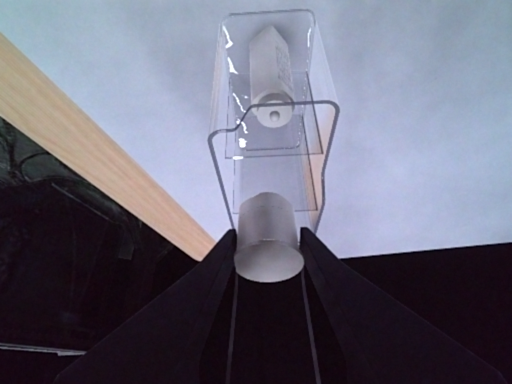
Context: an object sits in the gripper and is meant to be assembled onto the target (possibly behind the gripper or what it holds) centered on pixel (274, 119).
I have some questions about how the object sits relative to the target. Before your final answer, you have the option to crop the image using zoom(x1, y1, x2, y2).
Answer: zoom(130, 80, 380, 330)
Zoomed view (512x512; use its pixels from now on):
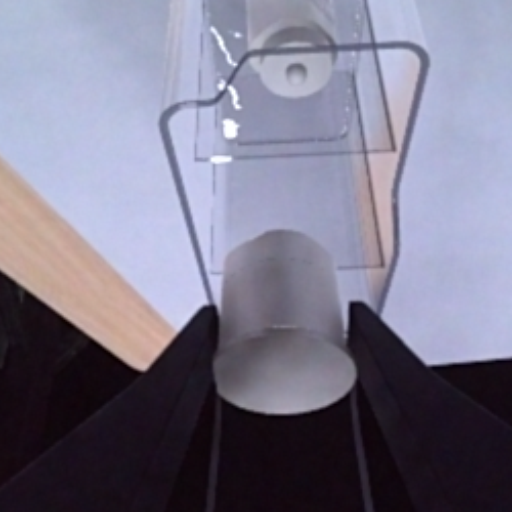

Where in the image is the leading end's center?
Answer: (279, 269)

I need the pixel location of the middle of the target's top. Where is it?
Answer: (296, 81)

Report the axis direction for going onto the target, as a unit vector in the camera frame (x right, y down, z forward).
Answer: [-0.02, -0.84, 0.54]

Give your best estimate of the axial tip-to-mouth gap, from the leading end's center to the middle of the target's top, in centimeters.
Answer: 5.5

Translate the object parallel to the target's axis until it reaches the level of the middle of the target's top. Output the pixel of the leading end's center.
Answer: (272, 87)

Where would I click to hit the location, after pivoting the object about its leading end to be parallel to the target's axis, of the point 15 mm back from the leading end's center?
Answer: (282, 335)

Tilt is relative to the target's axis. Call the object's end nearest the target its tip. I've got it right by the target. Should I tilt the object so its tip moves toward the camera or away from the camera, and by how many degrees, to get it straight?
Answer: Tip toward the camera, 13°

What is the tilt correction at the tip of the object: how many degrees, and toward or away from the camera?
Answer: 13° toward the camera

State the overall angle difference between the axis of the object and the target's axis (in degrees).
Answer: 13
